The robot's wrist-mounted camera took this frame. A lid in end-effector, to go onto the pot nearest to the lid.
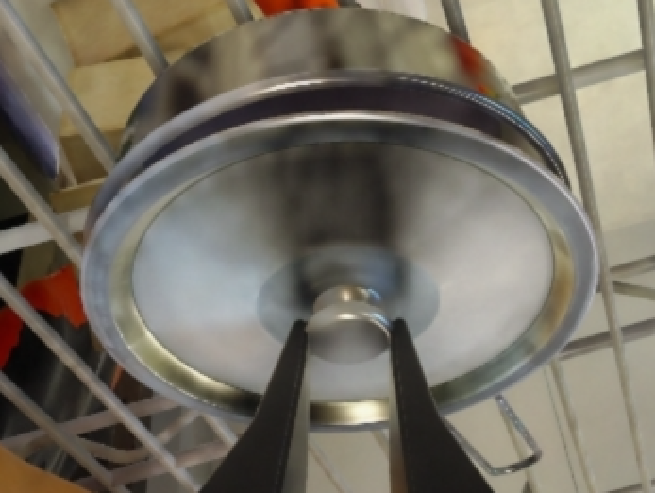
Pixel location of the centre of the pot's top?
(340, 259)
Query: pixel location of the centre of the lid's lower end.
(348, 285)
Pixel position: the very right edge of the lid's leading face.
(561, 270)
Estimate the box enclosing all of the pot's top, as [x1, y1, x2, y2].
[81, 76, 576, 394]
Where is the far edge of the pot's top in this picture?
(356, 390)
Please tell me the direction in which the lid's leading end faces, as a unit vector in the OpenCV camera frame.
[-0.11, -0.67, 0.74]
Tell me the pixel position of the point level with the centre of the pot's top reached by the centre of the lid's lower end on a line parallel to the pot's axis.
(345, 258)
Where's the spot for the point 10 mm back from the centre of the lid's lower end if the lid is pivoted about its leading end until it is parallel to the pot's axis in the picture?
(354, 328)
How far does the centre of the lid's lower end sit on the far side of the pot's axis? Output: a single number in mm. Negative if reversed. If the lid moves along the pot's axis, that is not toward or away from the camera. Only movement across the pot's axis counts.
-0.3
